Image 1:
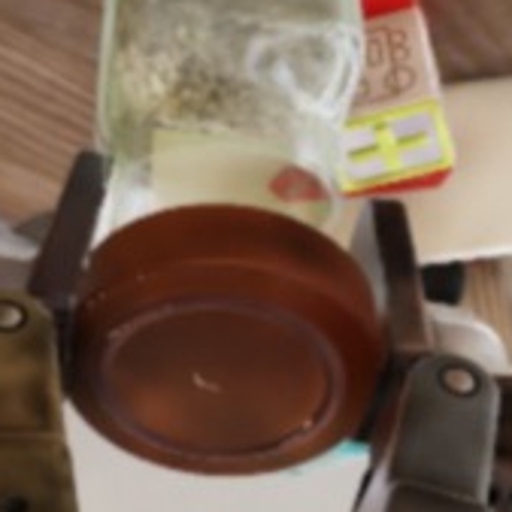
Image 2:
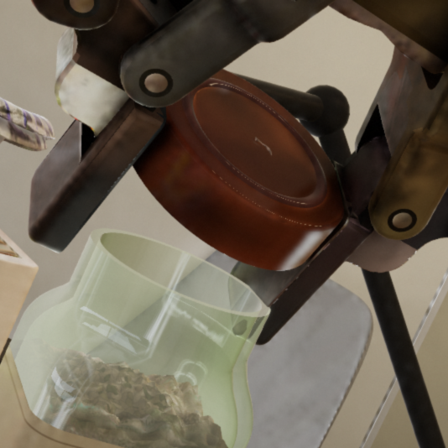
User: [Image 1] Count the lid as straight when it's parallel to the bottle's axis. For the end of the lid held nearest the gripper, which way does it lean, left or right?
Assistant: left
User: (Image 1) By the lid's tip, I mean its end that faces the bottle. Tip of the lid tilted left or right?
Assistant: Right
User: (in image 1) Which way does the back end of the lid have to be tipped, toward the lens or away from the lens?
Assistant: Away from the lens
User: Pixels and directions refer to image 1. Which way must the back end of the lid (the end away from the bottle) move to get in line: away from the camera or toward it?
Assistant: Away from the camera
